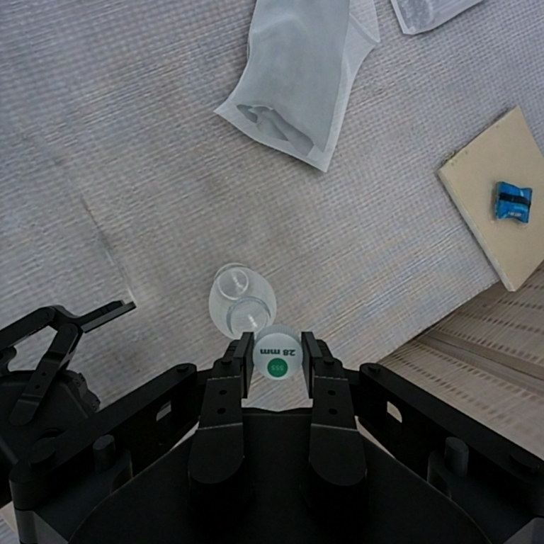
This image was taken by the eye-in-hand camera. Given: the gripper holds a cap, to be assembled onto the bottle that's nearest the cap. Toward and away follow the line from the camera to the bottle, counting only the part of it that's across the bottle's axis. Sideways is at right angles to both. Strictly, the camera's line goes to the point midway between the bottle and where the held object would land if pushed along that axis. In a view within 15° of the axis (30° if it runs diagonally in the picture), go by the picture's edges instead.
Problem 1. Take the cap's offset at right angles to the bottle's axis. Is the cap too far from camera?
Yes
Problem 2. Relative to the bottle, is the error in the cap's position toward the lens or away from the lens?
Away from the lens
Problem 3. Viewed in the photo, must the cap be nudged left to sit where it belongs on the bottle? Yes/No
Yes
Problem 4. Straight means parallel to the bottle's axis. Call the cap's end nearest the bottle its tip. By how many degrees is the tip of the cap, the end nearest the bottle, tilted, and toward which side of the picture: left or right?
13° to the right
